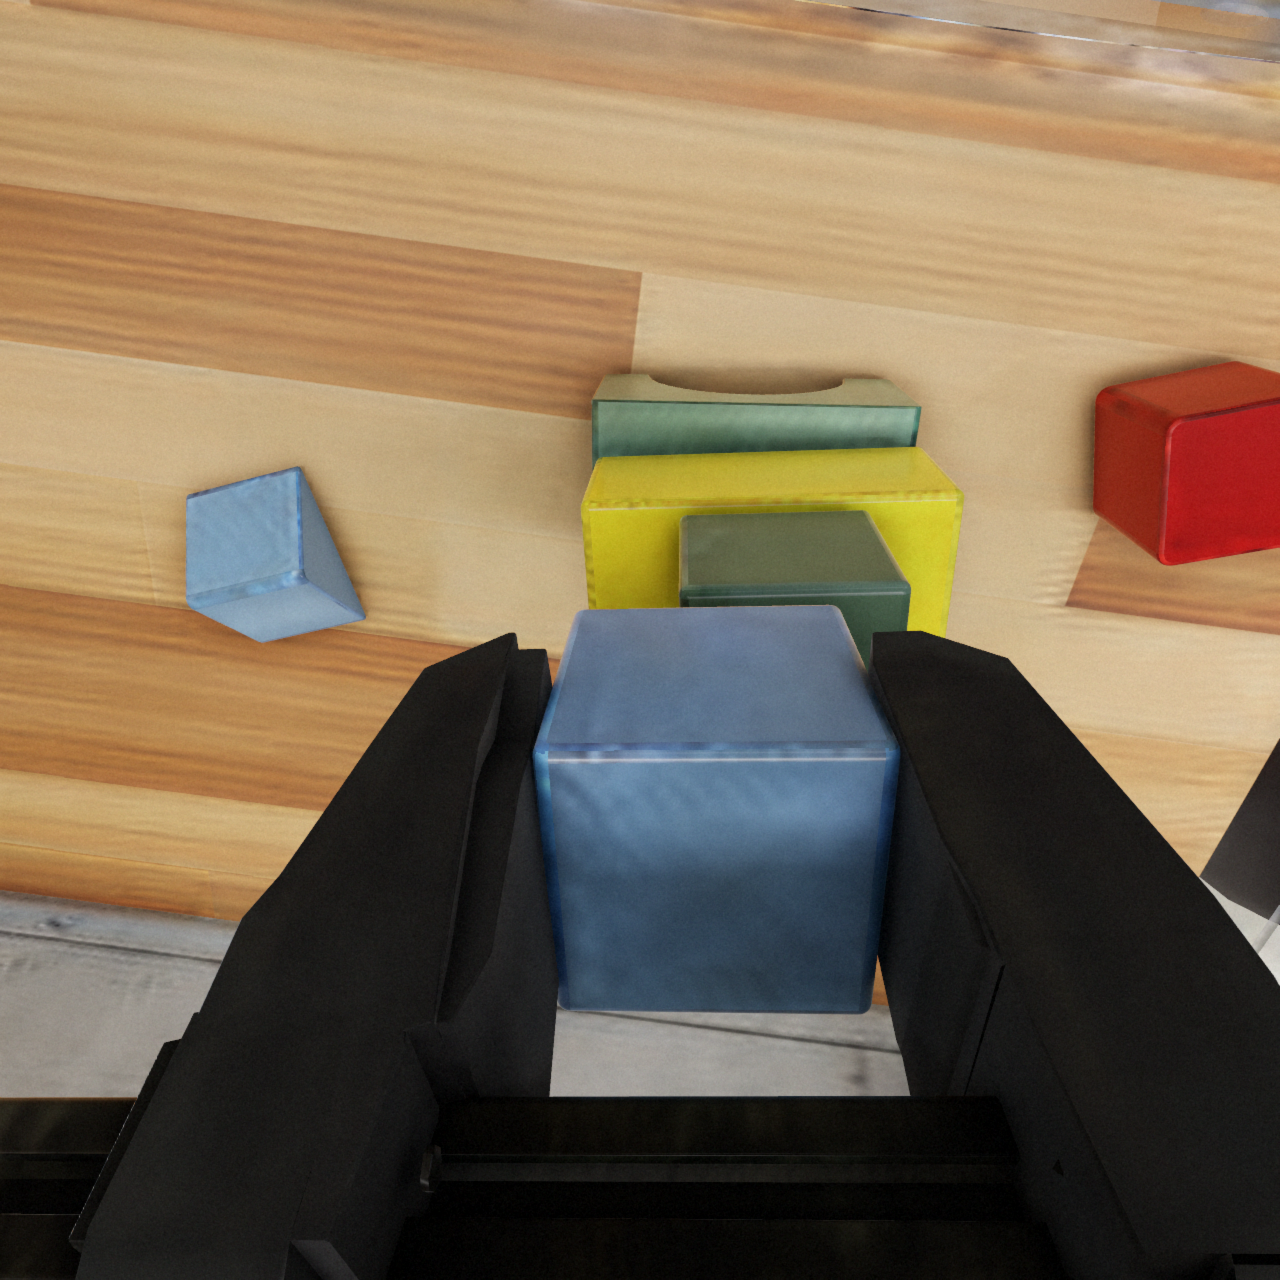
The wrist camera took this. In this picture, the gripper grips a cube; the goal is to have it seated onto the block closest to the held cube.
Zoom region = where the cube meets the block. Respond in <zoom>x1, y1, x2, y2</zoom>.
<zoom>420, 400, 1080, 1060</zoom>
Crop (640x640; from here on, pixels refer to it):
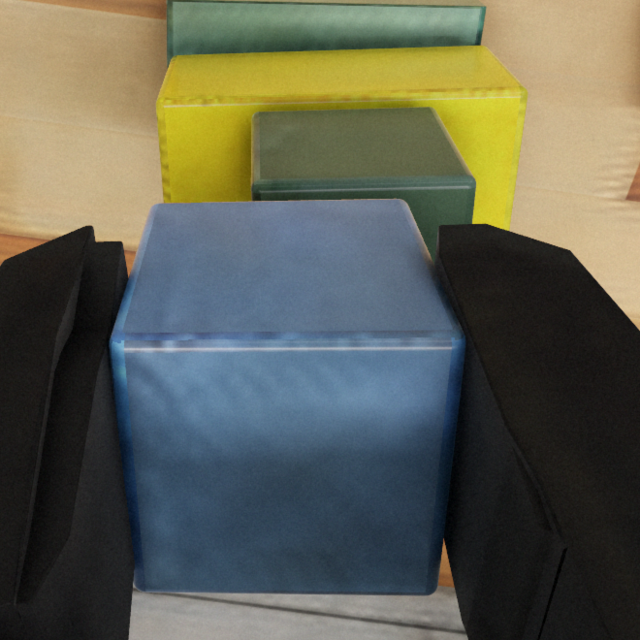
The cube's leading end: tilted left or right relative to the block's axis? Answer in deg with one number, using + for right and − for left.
-1
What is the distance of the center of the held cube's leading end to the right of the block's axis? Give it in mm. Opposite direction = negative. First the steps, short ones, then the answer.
Leading end at (277, 307), block at (360, 279)
Gap along the axis ≈ 14.1 mm
Pushed straight on, it lands at (275, 252)
Its miss has a component of 80.9 px left
Scale that way ≈ 7.41 px/mm
Offset = 80.9 / 7.41 = 10.9 mm
=> -10.9
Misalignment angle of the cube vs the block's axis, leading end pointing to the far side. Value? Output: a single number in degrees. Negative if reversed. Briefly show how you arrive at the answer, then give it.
Leading end at (277, 307)
30 mm back along its center line: (286, 479)
If it were straight, that would be at (283, 491)
The difference has a component of 11.7 px to the near side
At about 8.67 px/mm, that's 11.7 / 8.67 = 1.3 mm
Its tail end leans asin(1.3 / 30) = 2° that way, so its leading end points to the far side
=> 2
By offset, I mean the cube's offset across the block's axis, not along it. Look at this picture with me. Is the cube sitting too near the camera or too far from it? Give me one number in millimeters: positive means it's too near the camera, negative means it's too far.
+5.8 mm
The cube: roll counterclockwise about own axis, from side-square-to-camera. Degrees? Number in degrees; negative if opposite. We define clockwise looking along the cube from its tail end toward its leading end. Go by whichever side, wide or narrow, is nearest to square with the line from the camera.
-3
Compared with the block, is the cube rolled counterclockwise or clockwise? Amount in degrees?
1 deg clockwise
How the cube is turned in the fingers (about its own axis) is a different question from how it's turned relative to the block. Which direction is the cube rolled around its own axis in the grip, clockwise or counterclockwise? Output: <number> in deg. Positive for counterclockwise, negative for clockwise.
-2
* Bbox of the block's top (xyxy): [249, 177, 480, 368]
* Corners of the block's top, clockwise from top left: (249, 183), (480, 177), (460, 366), (255, 368)
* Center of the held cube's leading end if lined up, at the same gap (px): (372, 338)
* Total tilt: 3 deg
